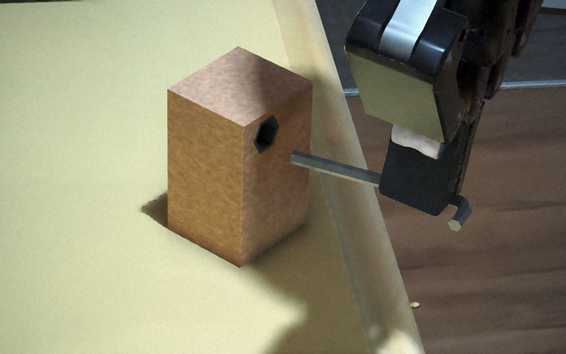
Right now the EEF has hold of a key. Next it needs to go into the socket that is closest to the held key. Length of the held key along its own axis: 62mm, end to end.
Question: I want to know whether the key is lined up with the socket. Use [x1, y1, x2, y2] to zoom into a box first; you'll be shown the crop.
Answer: [240, 70, 390, 220]
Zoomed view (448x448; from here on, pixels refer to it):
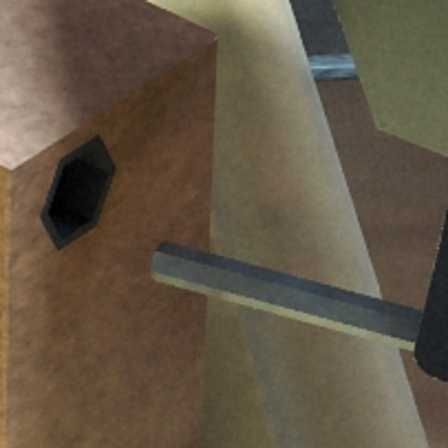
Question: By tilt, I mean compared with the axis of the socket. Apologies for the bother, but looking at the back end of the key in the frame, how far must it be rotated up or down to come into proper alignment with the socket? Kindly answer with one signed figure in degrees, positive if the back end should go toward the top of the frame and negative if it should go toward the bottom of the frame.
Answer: -10°
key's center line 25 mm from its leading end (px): [373, 319]
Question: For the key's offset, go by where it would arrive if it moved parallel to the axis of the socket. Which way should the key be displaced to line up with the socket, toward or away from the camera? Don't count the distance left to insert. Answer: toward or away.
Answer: toward
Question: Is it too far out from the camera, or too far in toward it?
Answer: Too far out from the camera, 3.3 mm.
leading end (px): [158, 260]
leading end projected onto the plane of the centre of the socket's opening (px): [81, 222]
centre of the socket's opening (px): [78, 192]
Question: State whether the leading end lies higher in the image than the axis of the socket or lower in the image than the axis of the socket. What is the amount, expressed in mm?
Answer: lower, 2.6 mm
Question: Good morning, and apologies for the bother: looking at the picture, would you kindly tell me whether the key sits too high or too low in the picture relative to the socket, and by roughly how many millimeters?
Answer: Too low, by 2.6 mm
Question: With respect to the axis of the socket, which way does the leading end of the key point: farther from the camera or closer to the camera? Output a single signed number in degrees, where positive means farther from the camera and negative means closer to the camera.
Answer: -10
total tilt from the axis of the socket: 14 degrees
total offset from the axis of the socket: 4.2 mm
